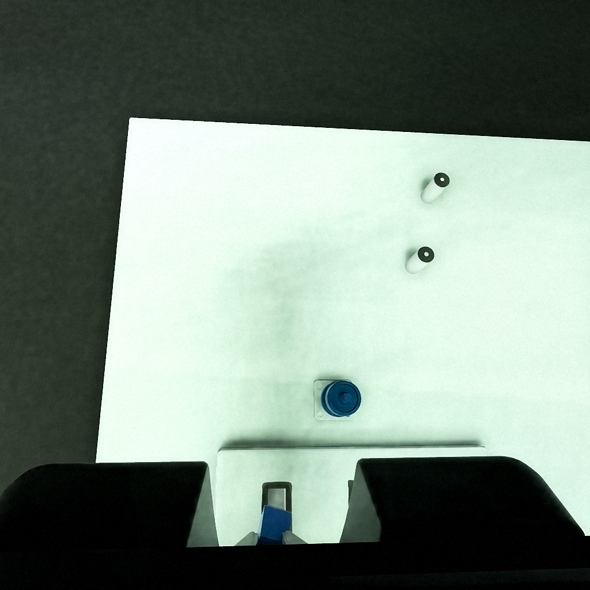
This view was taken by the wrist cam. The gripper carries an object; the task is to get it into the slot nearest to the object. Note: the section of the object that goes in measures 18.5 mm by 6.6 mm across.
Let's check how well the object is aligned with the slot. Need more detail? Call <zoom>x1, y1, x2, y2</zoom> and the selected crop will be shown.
<zoom>200, 470, 320, 590</zoom>
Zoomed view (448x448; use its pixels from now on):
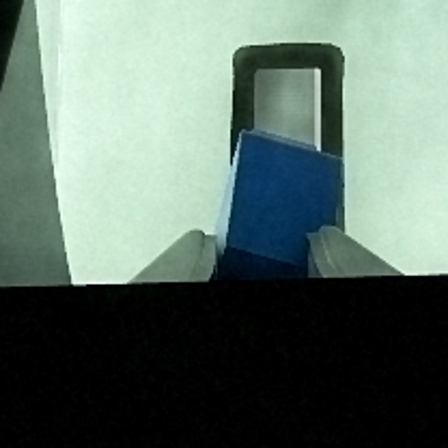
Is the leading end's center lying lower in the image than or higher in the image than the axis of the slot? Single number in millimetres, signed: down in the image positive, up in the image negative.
2.3
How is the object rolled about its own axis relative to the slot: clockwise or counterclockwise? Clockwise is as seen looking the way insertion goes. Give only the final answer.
clockwise
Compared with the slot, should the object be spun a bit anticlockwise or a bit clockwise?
anticlockwise
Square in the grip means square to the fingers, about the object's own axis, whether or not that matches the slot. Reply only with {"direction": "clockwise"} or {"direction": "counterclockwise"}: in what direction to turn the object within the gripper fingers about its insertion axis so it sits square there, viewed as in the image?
{"direction": "counterclockwise"}
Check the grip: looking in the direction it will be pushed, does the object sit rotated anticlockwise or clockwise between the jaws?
It sits rotated clockwise between the jaws.
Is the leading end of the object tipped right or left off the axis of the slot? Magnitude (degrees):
right, 1 degree
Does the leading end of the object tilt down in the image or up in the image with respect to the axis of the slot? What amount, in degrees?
0 degrees
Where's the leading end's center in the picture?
x=257, y=238
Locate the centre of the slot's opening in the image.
x=287, y=165
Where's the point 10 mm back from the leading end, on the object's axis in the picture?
x=259, y=268
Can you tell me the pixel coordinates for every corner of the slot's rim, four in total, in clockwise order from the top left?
x=254, y=69, x=322, y=67, x=322, y=263, x=251, y=265
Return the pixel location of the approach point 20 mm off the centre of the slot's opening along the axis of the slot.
x=298, y=210
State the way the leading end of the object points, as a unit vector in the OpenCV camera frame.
[-0.07, 0.24, 0.97]
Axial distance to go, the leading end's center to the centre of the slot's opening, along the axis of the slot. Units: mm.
Hard to tell when looking along the axis: about 4 to 25 mm. A side view would help.
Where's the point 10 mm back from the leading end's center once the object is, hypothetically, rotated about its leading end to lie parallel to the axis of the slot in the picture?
x=261, y=267
